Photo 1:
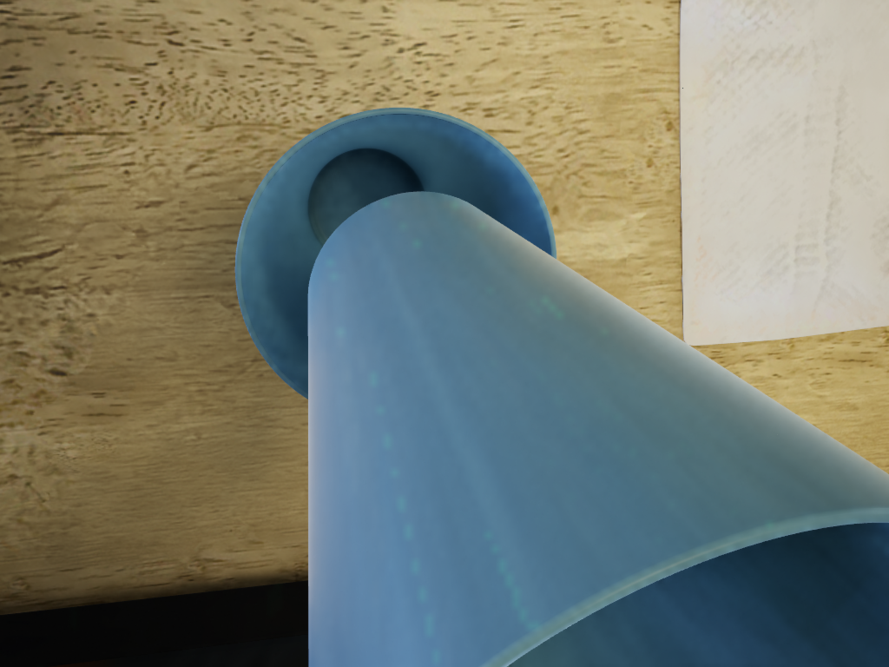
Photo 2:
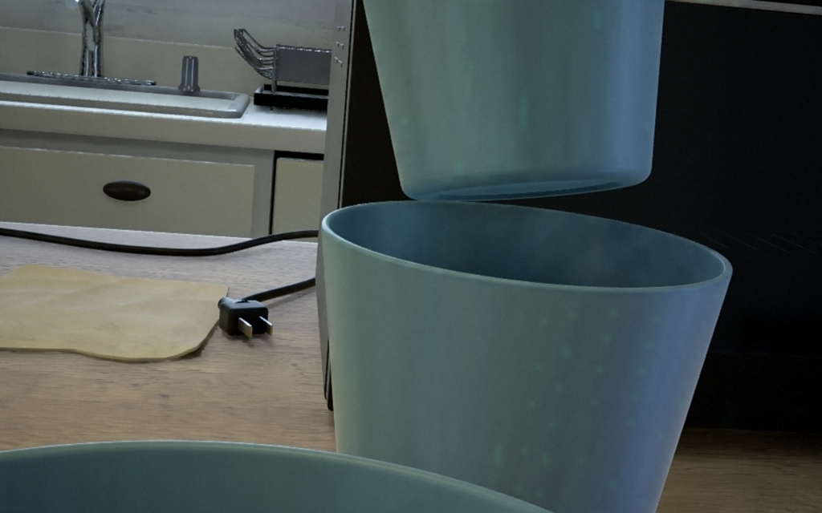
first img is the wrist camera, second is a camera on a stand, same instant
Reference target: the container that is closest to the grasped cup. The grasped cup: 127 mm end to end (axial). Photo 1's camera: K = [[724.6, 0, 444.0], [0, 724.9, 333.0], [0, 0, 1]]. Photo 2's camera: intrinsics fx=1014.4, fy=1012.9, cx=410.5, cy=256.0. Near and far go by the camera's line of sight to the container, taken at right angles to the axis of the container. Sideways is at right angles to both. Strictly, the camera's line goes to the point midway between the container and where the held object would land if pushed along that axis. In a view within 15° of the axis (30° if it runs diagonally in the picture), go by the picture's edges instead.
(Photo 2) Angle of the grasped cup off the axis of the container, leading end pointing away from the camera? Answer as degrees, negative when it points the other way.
-12
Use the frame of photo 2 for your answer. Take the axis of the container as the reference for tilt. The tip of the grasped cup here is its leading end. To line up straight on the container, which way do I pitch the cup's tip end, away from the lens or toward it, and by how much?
Away from the lens, 12°
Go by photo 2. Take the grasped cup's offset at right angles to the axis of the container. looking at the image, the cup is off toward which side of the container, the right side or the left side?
the left side
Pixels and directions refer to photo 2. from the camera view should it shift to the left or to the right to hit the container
to the right
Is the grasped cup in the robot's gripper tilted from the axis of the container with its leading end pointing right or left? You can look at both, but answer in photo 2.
right
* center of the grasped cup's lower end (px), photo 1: (409, 285)
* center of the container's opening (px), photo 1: (402, 276)
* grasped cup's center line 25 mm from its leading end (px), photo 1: (437, 336)
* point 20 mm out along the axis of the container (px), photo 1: (412, 296)
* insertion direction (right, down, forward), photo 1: [-0.18, -0.31, 0.93]
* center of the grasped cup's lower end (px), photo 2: (525, 191)
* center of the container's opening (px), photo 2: (523, 237)
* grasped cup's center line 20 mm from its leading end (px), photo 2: (519, 99)
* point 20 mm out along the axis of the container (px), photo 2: (534, 145)
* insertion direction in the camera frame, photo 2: [-0.09, 0.97, 0.21]
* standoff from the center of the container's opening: 10.1 mm
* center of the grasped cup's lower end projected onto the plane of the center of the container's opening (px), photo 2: (520, 237)
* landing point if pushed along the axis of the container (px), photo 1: (405, 276)
